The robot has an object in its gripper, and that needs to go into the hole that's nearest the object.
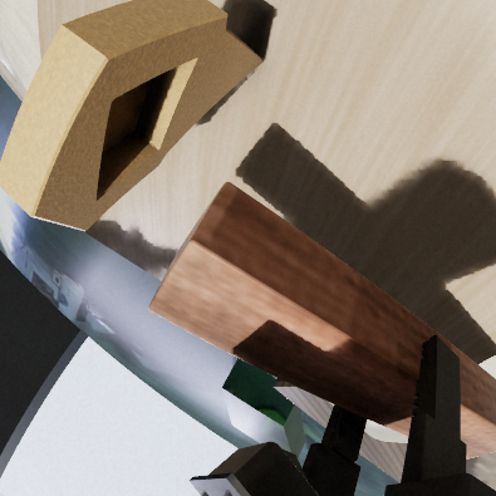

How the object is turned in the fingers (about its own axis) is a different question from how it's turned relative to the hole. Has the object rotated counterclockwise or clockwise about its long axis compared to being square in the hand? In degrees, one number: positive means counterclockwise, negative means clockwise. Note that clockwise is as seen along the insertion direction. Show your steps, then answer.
Across its leading end, its midline runs from [164, 280] to [199, 217]
Square in the fingers, that would run from [164, 280] to [200, 216]
So it's rolled about 2° clockwise
=> -2
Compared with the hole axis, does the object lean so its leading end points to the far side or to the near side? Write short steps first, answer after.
If it were straight, the object would be seen about 84° from end-on
It's seen about 92° from end-on
Its tail end leans 92 - 84 = 8° to the far side, so its leading end points to the near side
=> near side
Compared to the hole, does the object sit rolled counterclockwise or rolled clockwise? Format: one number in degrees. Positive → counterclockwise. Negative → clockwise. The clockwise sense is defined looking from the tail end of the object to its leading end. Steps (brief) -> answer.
Across its leading end, its midline runs from [164, 280] to [199, 217]
Matched to the hole, that would run from [161, 284] to [203, 212]
So it's rolled about 12° clockwise
=> -12
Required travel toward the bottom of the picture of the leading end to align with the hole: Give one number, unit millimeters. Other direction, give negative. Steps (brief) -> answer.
Leading end at [183, 245], hole at [140, 130]
Gap along the axis ≈ 30.1 mm
Pushed straight in, it lands at [115, 189]
Its miss has a component of 61.4 px toward the bottom of the picture
Scale that way ≈ 3.39 px/mm
Offset = 61.4 / 3.39 = 18.1 mm
=> -18.1
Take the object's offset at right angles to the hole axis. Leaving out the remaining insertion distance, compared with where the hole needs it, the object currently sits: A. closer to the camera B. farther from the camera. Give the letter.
B
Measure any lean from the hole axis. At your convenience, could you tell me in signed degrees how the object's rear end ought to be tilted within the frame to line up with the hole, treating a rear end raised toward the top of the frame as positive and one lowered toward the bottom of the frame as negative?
-7°
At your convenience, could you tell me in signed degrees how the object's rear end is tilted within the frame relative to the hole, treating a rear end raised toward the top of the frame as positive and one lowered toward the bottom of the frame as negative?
+7°
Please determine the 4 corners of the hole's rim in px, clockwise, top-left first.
[111, 100], [198, 57], [159, 149], [96, 201]
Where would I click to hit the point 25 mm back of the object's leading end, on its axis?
[247, 285]
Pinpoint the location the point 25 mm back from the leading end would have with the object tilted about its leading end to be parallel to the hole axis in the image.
[243, 294]
